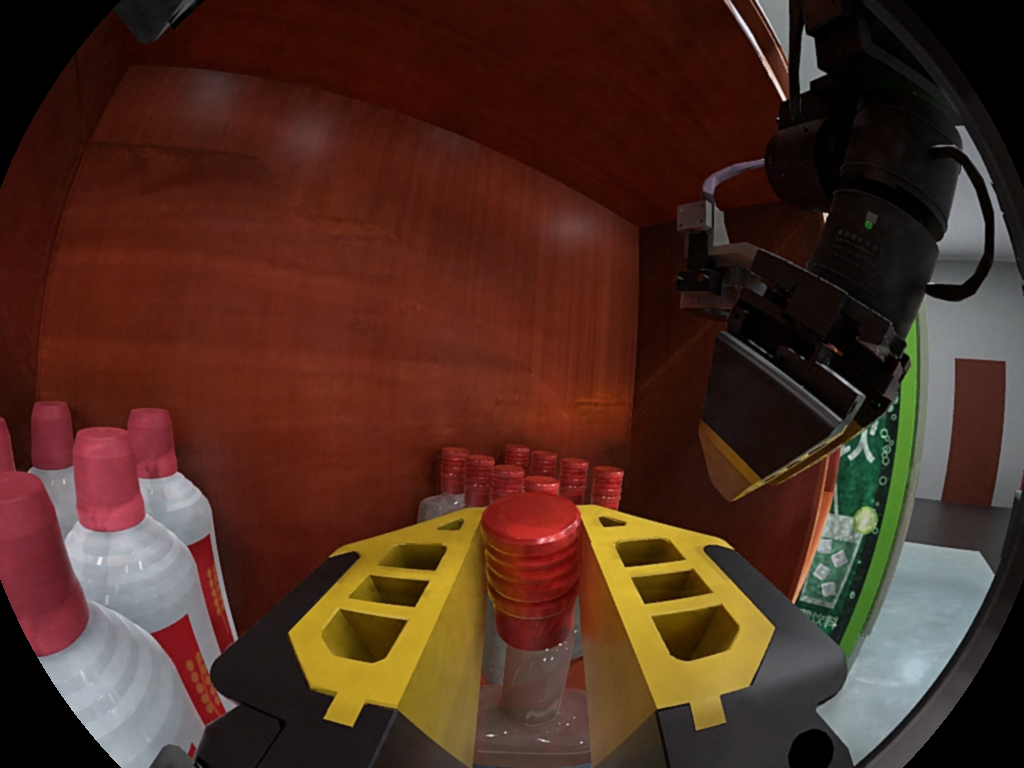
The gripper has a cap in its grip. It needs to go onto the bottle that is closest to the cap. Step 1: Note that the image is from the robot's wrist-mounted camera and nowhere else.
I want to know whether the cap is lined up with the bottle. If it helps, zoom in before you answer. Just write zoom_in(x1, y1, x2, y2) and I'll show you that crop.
zoom_in(430, 480, 650, 700)
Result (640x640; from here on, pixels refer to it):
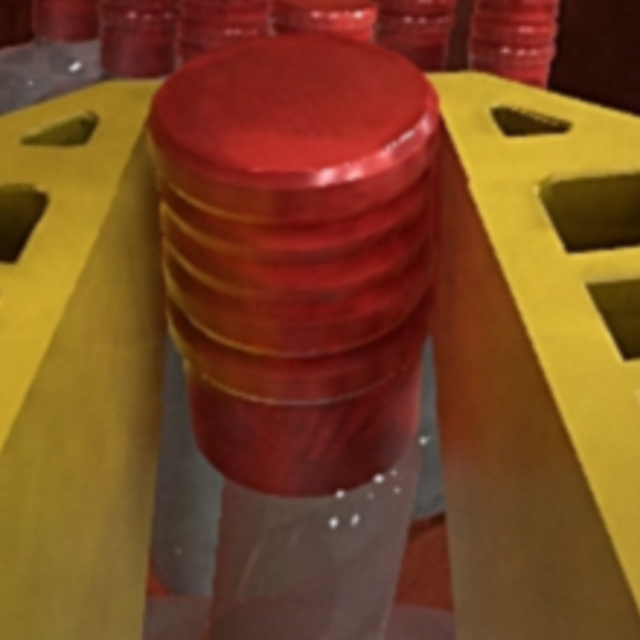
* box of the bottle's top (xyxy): [227, 395, 422, 508]
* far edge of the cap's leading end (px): [313, 346]
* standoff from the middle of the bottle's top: 3.6 mm
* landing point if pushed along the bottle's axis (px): [301, 448]
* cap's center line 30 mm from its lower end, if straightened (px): [339, 132]
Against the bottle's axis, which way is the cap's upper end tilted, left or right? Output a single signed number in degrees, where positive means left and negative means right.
6
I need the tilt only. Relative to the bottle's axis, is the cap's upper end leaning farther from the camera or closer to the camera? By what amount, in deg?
closer, 12°
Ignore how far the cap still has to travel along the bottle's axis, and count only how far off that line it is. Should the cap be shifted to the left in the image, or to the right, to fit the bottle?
It should be shifted to the right.
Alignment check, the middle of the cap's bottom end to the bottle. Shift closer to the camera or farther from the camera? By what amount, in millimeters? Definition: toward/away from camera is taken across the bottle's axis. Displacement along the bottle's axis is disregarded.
farther, 0.5 mm
